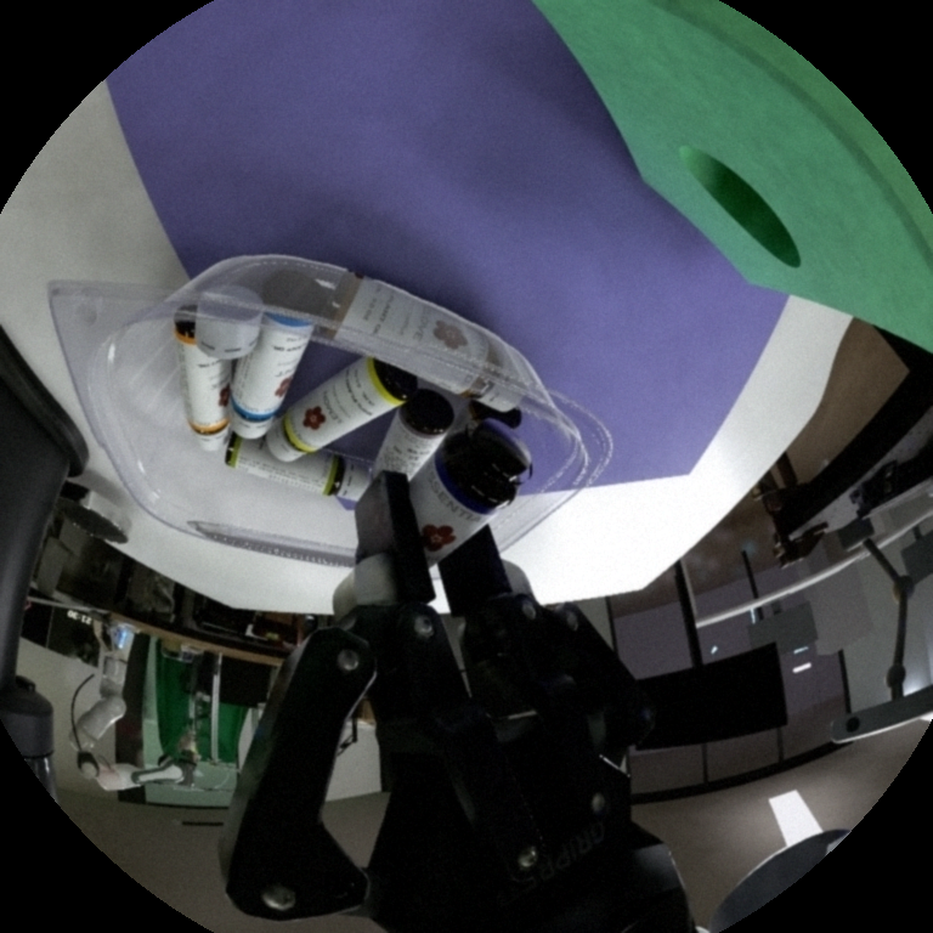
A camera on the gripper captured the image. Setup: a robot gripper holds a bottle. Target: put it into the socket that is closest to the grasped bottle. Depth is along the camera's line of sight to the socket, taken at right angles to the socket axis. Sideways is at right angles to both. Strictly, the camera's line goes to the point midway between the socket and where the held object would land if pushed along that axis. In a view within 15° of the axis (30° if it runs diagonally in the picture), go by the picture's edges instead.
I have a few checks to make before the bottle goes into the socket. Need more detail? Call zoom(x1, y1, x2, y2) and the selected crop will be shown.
zoom(393, 100, 933, 640)
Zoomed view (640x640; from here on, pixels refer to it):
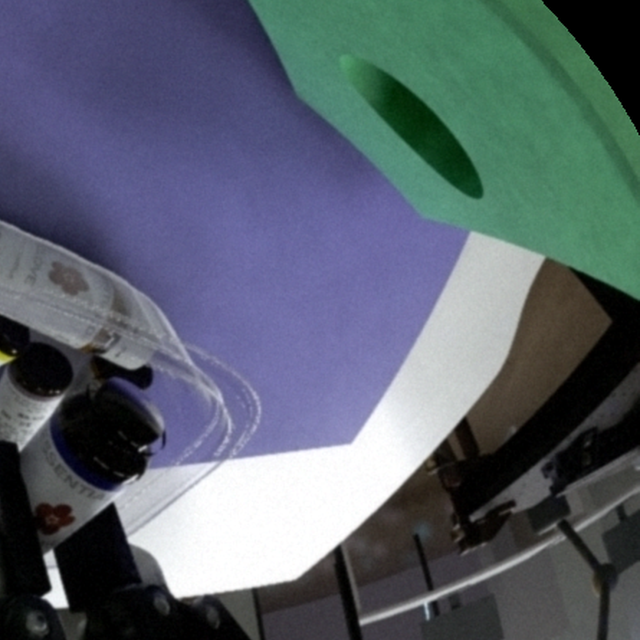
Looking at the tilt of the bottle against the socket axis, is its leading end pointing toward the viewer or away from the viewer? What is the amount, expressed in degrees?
Away, 10 deg
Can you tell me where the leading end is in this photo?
x=135, y=406
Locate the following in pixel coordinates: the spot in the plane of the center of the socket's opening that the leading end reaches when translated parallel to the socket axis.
x=409, y=134
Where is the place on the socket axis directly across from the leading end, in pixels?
x=120, y=418
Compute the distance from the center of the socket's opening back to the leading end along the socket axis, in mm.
71.5 mm
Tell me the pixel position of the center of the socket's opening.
x=413, y=125
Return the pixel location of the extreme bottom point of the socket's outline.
x=477, y=199
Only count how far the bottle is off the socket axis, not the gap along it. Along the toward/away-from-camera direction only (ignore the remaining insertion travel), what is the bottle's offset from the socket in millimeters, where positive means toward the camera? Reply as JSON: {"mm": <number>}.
{"mm": -5.8}
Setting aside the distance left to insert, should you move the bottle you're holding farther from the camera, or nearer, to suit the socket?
Nearer
